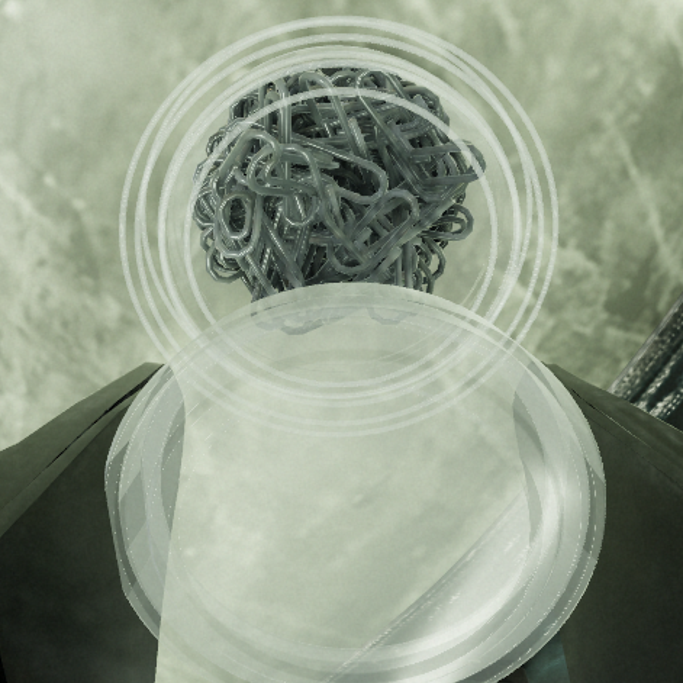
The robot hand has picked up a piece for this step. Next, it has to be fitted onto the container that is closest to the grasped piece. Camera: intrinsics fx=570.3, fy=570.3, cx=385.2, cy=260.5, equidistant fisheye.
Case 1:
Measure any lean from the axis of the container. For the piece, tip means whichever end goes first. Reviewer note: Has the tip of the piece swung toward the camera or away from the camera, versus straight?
The tip has swung 15° away from the camera.

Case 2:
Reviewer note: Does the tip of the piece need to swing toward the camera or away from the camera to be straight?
The tip needs to swing 15° toward the camera.

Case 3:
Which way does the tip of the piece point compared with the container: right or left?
Right

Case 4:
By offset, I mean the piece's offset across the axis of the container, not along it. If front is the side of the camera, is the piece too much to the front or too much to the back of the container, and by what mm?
Too much to the back, 29.0 mm.

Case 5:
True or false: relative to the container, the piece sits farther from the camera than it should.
True

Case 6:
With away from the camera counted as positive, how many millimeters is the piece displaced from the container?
29.0 mm
